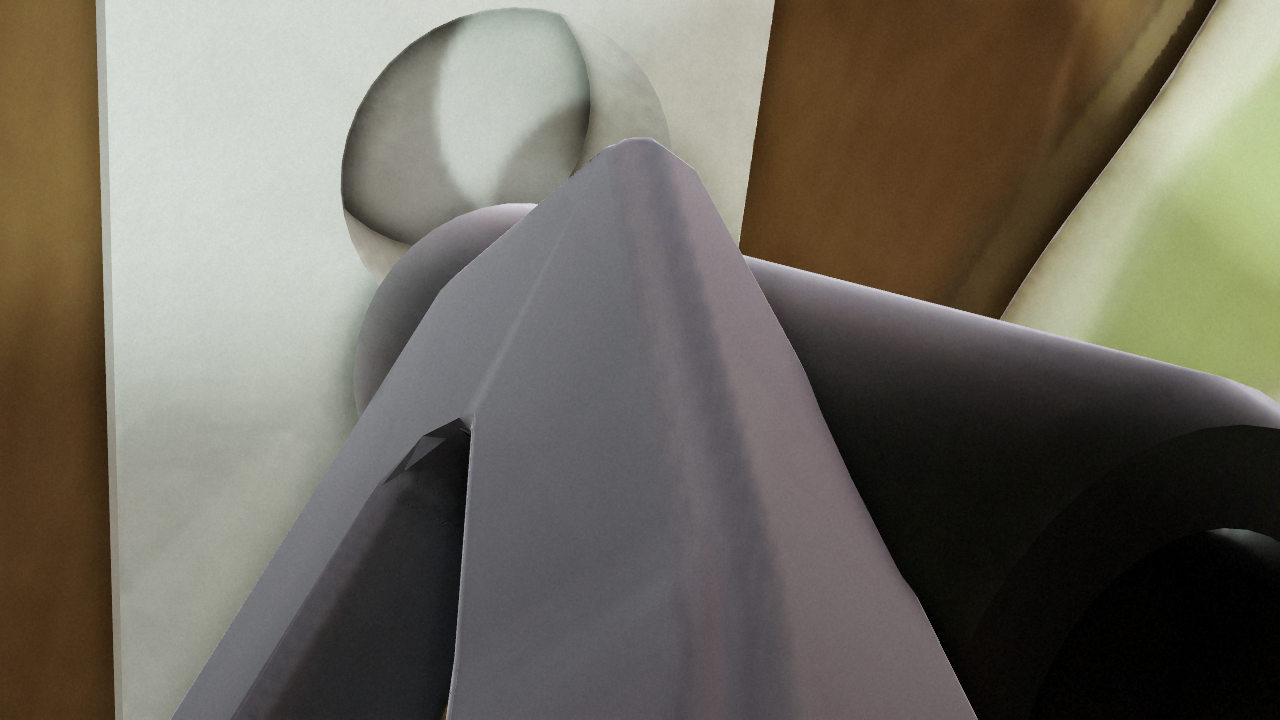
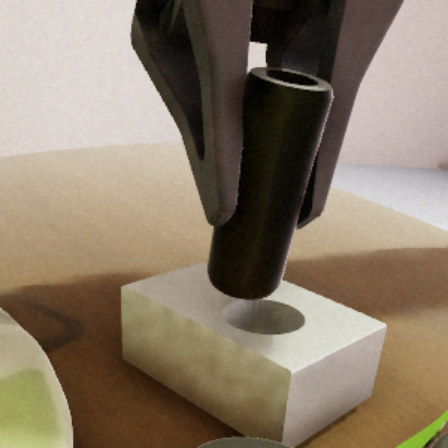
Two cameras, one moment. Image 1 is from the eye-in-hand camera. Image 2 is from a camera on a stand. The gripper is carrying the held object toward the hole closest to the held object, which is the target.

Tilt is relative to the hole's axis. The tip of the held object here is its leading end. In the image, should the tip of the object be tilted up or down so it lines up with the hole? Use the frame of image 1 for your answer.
up
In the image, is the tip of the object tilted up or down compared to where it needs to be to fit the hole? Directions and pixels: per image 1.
down
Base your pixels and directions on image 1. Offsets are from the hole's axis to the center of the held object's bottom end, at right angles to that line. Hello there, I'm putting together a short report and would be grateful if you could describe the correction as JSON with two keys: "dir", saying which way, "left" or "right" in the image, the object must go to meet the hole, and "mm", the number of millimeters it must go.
{"dir": "right", "mm": 3}
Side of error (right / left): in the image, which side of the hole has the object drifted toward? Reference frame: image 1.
Left
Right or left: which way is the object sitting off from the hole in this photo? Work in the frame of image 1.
left
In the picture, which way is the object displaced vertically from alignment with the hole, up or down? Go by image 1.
Down
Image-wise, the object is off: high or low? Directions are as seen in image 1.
Low
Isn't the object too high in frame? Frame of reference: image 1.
No
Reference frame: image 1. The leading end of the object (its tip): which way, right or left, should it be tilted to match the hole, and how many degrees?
Right, 7°
